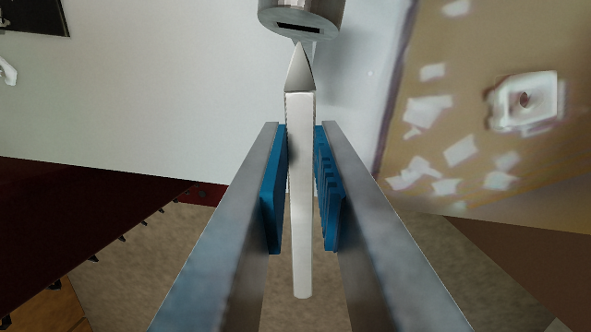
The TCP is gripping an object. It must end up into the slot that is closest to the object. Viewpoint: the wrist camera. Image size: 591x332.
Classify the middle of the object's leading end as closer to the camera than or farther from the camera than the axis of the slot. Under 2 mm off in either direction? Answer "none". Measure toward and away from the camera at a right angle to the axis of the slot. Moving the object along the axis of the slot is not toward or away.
none
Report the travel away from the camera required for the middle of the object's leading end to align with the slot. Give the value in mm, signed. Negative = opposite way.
0.1
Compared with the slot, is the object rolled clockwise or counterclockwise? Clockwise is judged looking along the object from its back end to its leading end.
clockwise
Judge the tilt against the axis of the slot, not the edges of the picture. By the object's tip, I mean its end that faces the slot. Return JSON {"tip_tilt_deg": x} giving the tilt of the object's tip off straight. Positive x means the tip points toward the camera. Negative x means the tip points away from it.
{"tip_tilt_deg": 3.1}
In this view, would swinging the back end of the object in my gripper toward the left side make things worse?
No
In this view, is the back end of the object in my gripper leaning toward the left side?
No
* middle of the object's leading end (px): (299, 38)
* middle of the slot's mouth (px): (298, 27)
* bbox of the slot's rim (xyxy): [276, 21, 319, 33]
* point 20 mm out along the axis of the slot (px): (289, 89)
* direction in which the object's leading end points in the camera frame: [-0.03, -0.92, -0.40]
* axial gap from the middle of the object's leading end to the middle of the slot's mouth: 3.2 mm
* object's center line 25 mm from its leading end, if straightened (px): (288, 111)
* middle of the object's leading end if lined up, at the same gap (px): (297, 38)
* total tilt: 11.3°
